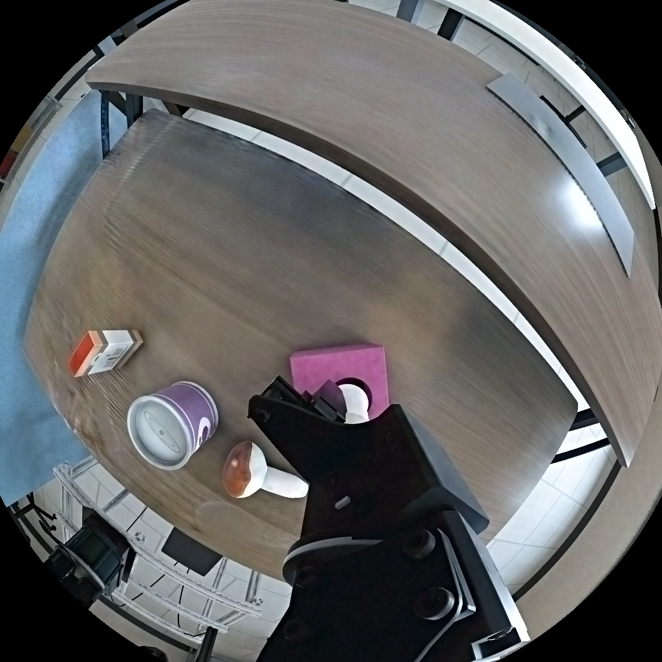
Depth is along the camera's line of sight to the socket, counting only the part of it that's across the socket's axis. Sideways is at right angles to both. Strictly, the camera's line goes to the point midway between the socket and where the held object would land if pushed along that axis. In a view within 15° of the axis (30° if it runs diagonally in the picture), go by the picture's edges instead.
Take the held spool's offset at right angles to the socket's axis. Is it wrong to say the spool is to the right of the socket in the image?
Yes
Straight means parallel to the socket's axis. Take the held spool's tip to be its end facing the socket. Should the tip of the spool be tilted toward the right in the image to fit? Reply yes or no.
no
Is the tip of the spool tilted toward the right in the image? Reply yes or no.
yes
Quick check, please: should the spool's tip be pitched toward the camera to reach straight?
No
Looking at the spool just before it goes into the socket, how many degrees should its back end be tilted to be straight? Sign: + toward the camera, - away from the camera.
+2°
